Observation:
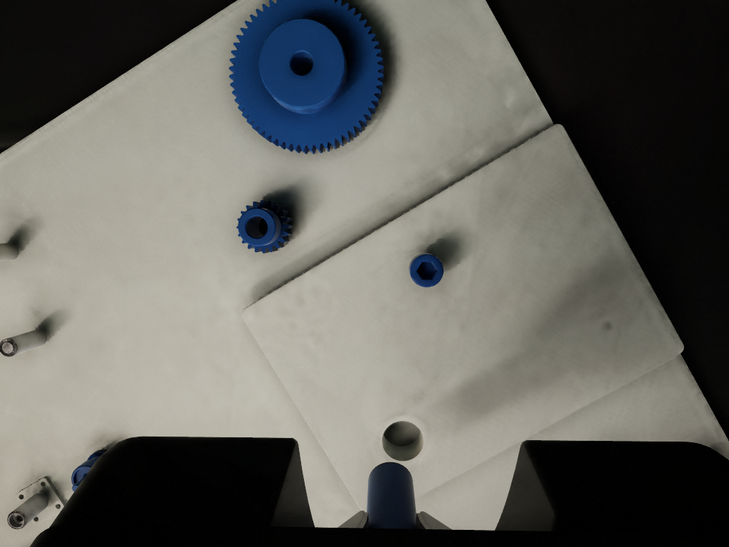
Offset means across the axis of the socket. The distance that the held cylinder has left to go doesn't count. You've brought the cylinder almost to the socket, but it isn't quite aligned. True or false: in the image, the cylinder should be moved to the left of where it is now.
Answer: False

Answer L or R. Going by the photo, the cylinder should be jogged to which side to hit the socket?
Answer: R

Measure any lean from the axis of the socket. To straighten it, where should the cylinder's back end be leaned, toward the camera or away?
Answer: It should be leaned toward the camera.

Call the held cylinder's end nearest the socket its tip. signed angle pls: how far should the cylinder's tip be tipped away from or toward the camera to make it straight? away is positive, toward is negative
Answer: +4°

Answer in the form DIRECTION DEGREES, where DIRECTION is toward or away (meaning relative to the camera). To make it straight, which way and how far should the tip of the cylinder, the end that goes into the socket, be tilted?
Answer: away 4
